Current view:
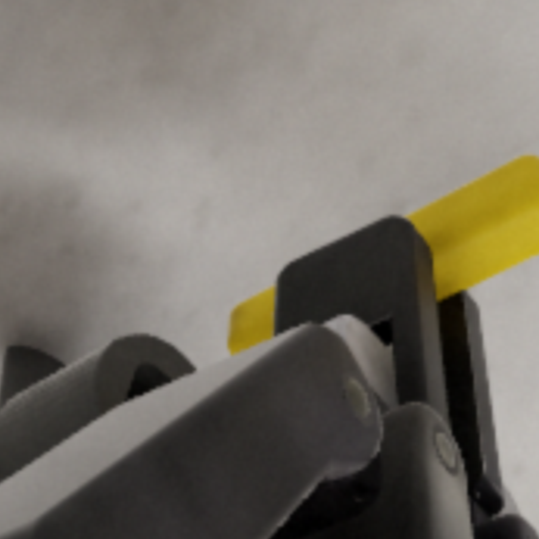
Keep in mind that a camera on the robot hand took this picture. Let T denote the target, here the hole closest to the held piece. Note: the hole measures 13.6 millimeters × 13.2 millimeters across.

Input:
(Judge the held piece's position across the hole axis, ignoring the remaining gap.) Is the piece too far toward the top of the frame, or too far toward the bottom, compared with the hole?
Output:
Too far toward the top
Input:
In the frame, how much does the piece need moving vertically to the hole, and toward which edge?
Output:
2.6 mm, toward the bottom edge
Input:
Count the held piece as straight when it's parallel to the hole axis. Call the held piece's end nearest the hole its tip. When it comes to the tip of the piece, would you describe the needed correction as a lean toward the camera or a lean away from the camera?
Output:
Away
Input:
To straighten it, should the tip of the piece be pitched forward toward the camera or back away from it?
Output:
The tip should be pitched back away from the camera.
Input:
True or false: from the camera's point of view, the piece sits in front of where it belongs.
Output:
False
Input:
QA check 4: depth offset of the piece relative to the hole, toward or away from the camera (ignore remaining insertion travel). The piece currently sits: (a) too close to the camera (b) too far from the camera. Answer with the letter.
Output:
b
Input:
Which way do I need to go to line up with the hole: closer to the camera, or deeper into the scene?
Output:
Closer to the camera.
